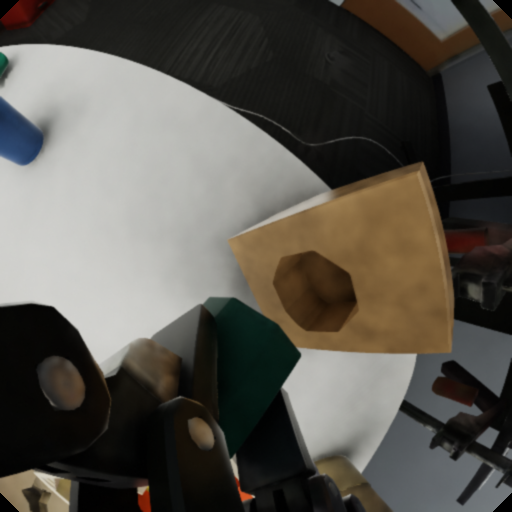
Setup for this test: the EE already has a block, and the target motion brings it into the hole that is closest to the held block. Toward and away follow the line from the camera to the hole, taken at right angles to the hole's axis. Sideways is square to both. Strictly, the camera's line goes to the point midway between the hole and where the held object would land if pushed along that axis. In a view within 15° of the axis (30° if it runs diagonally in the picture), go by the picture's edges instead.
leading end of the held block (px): (255, 332)
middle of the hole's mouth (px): (312, 297)
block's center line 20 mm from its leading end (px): (221, 376)
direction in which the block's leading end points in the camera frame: [0.56, -0.62, 0.55]
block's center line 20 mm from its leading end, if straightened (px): (215, 367)
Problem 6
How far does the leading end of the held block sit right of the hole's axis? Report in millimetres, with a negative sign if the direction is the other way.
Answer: -6.3
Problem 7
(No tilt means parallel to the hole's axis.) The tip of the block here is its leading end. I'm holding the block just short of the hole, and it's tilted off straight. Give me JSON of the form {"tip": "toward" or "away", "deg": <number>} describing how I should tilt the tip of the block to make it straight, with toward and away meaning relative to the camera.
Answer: {"tip": "away", "deg": 10.6}
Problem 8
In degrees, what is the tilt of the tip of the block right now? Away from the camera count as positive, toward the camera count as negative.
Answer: -10.6°
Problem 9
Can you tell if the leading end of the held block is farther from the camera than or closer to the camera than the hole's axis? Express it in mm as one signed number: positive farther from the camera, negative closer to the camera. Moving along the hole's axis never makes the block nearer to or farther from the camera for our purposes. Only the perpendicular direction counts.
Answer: 4.3
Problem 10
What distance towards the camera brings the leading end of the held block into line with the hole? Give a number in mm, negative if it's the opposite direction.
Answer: 4.3
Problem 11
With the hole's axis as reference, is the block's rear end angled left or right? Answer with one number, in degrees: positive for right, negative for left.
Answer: 9.5
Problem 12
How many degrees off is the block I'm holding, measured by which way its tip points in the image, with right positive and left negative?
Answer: -9.5°
